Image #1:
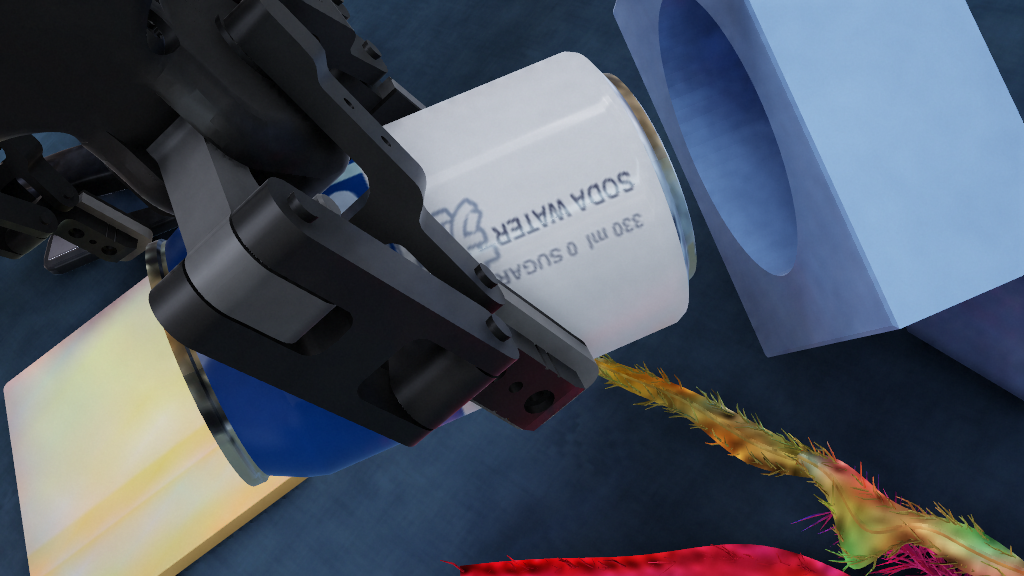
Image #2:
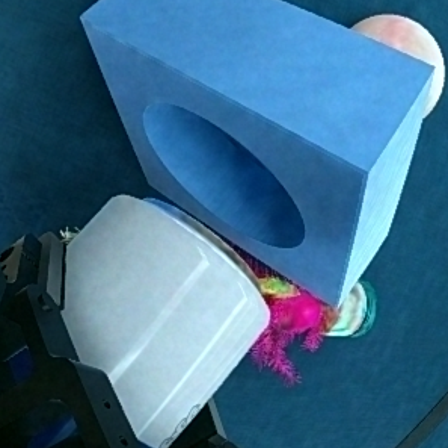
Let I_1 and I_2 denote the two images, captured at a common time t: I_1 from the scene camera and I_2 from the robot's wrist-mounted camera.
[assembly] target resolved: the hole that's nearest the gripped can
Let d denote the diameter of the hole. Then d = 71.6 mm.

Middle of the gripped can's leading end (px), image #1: x=648, y=176
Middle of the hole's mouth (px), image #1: x=723, y=136
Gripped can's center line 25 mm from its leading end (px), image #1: x=547, y=218
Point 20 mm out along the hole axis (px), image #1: x=646, y=168
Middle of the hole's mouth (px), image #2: x=219, y=180
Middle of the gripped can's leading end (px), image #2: x=201, y=247
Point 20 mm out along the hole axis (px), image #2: x=182, y=222
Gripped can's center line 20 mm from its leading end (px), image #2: x=163, y=293
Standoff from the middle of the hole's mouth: 22 mm
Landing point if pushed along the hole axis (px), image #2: x=242, y=199
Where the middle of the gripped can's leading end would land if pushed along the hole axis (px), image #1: x=737, y=138

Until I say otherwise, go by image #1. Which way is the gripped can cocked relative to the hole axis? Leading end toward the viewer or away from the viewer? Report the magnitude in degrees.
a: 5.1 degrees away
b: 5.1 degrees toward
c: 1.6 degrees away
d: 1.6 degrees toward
c

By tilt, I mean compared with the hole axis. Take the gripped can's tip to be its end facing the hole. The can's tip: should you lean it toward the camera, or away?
toward

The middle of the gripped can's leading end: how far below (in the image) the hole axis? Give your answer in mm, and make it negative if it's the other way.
2

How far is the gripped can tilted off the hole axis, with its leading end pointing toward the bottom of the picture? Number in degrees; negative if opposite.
-0.4

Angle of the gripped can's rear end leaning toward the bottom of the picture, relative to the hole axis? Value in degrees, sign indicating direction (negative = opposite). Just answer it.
0.4

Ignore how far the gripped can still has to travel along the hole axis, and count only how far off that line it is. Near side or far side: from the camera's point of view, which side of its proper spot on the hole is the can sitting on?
Near side

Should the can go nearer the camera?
No
